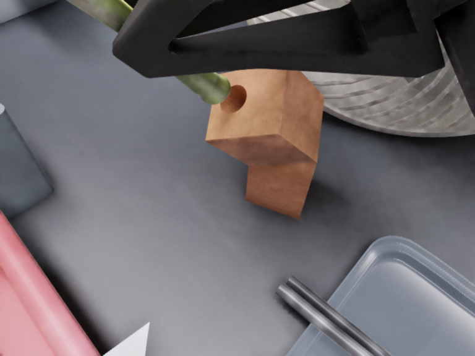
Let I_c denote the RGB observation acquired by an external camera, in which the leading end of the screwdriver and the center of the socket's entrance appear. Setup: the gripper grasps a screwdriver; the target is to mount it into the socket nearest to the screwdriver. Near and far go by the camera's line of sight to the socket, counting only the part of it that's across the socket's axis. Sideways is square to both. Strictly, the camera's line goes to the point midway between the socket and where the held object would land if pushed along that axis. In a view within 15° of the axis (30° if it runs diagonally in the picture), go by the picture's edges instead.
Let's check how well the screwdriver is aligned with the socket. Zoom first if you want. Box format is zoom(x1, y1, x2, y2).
zoom(180, 60, 280, 160)
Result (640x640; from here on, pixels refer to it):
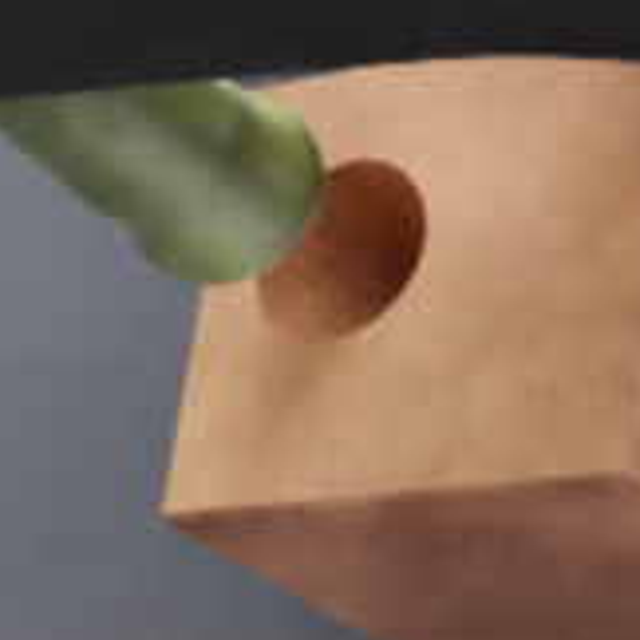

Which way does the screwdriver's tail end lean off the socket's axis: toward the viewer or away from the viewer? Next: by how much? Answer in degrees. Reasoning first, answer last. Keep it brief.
Leading end at (251, 207)
10 mm back along its center line: (138, 121)
If it were straight, that would be at (133, 121)
The difference has a component of 4.0 px toward the viewer
At about 12.88 px/mm, that's 4.0 / 12.88 = 0.3 mm
Its tail end leans asin(0.3 / 10) = 2° that way, so its leading end points away from the viewer
Final answer: 2° toward

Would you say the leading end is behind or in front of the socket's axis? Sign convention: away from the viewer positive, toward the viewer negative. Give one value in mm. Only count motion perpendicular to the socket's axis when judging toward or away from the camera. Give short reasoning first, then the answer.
Leading end at (251, 207), socket at (339, 253)
Gap along the axis ≈ 11.5 mm
Pushed straight in, it lands at (372, 296)
Its miss has a component of 51.7 px toward the viewer
Scale that way ≈ 12.46 px/mm
Offset = 51.7 / 12.46 = 4.1 mm
Final answer: -4.1

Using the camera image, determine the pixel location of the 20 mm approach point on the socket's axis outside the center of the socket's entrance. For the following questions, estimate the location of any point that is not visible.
(120, 89)

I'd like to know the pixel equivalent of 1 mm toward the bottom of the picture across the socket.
17.5
